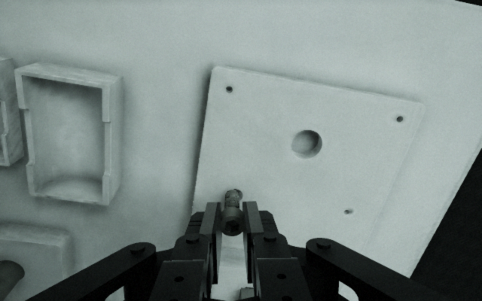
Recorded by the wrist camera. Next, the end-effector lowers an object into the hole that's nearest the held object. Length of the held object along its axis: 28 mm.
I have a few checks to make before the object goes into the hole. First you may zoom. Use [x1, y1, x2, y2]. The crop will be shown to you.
[170, 150, 270, 250]
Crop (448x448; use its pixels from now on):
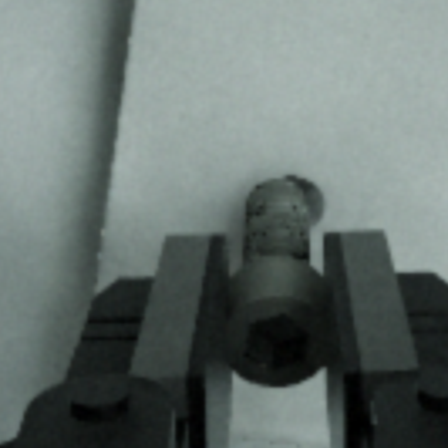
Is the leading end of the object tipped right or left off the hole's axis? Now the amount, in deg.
0°
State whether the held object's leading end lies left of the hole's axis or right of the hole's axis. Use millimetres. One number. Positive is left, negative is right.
1.7
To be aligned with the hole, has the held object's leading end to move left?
No
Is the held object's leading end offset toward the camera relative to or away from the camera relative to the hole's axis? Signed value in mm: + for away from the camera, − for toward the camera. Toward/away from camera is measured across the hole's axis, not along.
-1.8
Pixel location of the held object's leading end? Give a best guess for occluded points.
(276, 205)
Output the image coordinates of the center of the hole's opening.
(290, 206)
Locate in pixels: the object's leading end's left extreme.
(245, 206)
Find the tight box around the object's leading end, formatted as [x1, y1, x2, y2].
[245, 178, 308, 232]
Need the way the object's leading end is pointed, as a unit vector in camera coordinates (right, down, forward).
[-0.03, -0.40, 0.92]
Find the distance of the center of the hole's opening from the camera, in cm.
18.0 cm
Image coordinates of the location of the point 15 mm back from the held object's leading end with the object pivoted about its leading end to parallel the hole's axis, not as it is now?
(276, 276)
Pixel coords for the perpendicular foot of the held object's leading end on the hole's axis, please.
(290, 217)
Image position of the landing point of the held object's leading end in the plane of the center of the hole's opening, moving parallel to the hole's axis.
(276, 194)
